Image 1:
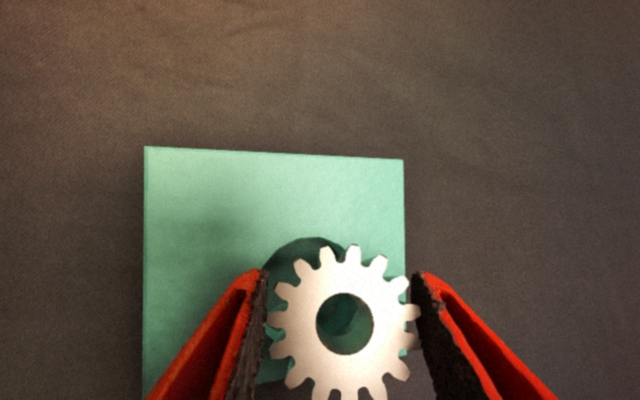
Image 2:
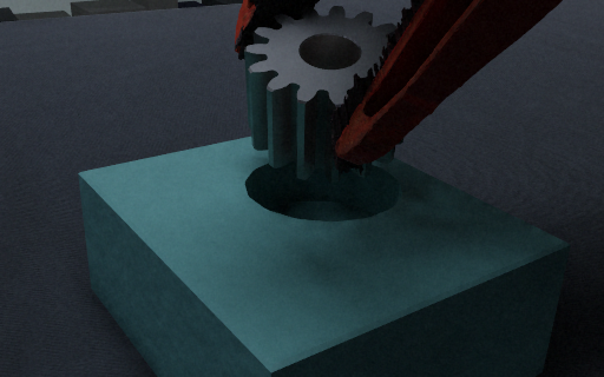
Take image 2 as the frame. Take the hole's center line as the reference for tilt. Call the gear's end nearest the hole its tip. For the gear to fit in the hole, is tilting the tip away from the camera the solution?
No
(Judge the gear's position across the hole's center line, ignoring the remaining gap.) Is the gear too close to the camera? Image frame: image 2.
No.
